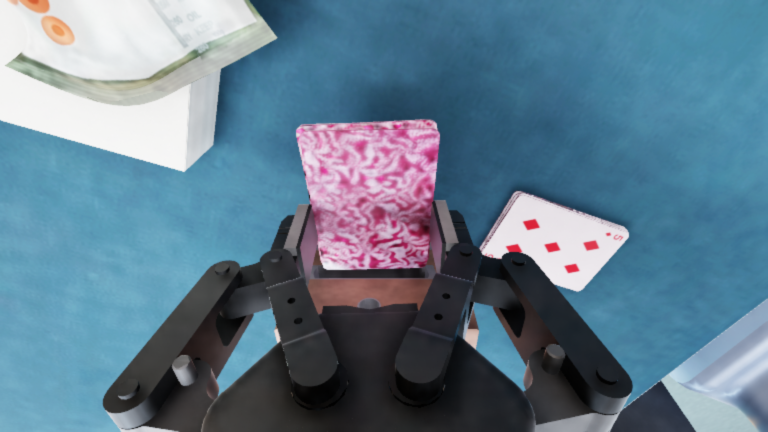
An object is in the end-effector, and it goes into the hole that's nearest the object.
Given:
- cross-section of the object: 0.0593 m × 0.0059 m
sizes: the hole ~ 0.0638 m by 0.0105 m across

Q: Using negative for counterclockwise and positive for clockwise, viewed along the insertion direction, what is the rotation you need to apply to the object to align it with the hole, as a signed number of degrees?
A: +2°
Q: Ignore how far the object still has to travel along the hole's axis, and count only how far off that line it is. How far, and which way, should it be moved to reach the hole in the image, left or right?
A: 2 mm left
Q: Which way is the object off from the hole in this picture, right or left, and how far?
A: Right, 2 mm
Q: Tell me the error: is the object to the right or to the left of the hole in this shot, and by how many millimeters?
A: To the right, 2 millimeters
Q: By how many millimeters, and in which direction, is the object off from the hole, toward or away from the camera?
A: 4 mm away from the camera
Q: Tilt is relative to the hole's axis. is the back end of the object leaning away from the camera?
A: no
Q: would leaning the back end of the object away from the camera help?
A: yes
